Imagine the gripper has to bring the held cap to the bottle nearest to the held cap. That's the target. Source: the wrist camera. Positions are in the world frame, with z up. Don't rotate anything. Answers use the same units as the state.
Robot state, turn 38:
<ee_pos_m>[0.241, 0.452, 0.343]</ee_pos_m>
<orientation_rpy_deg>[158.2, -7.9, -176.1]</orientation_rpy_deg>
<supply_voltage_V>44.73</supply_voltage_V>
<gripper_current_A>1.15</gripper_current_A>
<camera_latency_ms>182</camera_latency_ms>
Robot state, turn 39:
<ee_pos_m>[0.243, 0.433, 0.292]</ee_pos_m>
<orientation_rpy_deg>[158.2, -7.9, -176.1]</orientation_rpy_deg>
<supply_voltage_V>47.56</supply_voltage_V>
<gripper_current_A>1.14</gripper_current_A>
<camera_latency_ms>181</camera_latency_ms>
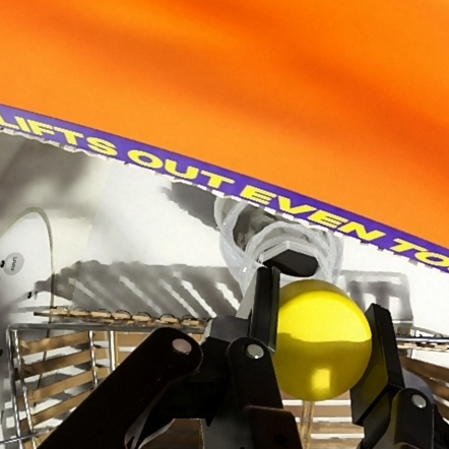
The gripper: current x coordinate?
0.243
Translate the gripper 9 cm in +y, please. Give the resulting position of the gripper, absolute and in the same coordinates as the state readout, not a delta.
[0.243, 0.523, 0.292]
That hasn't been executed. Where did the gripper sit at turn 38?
[0.241, 0.452, 0.343]
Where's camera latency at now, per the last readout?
181 ms
